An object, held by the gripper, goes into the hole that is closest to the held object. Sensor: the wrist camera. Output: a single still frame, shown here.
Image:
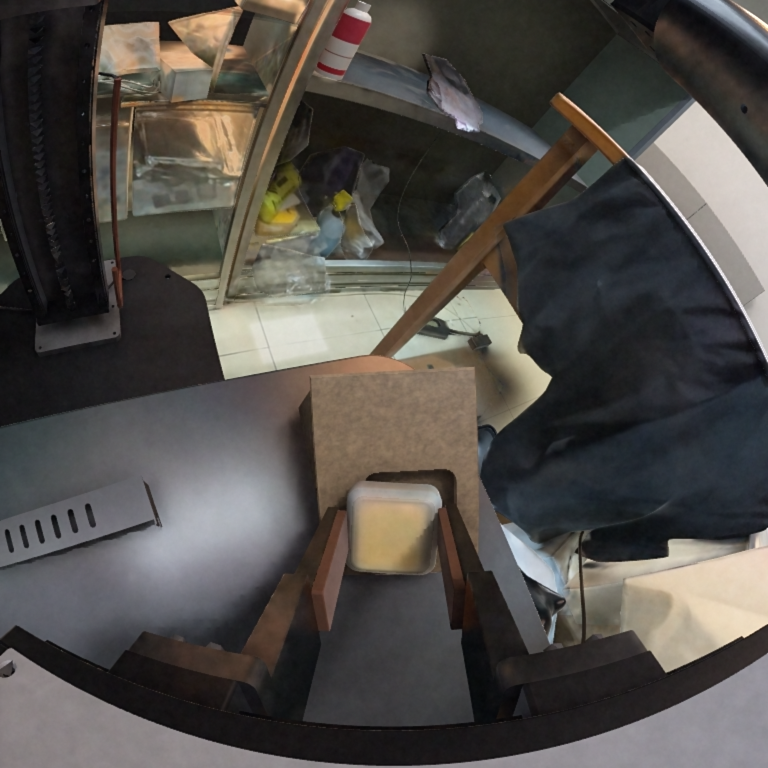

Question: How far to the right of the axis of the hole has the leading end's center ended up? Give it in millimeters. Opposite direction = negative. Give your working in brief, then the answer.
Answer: Leading end at (392, 524), hole at (411, 515)
Gap along the axis ≈ 1.3 mm
Pushed straight in, it lands at (392, 522)
Its miss has a component of 18.9 px left
Scale that way ≈ 2.6 px/mm
Offset = 18.9 / 2.6 = 7.3 mm
Final answer: -7.3

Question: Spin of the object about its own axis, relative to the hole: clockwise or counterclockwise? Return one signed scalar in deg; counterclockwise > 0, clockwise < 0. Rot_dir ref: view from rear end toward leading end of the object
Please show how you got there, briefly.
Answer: Across its leading end, its midline runs from (348, 520) to (436, 526)
Matched to the hole, that would run from (349, 525) to (436, 521)
So it's rolled about 6° clockwise
Final answer: -6

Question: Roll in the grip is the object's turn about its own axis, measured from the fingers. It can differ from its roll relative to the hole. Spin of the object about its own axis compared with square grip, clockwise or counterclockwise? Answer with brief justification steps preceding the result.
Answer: Across its leading end, its midline runs from (348, 520) to (436, 526)
Square in the fingers, that would run from (349, 524) to (436, 522)
So it's rolled about 6° clockwise
Final answer: Clockwise

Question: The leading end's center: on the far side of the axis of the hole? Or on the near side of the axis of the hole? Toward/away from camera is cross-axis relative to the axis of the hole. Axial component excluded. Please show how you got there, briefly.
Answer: Leading end at (392, 524), hole at (411, 515)
Gap along the axis ≈ 1.3 mm
Pushed straight in, it lands at (392, 522)
Its miss has a component of 7.6 px to the far side
Scale that way ≈ 2.39 px/mm
Offset = 7.6 / 2.39 = 3.2 mm
Final answer: Far side

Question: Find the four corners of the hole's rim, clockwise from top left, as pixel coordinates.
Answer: (363, 472), (456, 468), (457, 553), (368, 557)

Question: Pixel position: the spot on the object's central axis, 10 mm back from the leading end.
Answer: (392, 533)

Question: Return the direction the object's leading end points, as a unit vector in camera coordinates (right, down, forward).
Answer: [0.04, 0.02, 1.00]

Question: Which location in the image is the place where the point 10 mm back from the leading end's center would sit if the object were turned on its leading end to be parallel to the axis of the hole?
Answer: (392, 533)
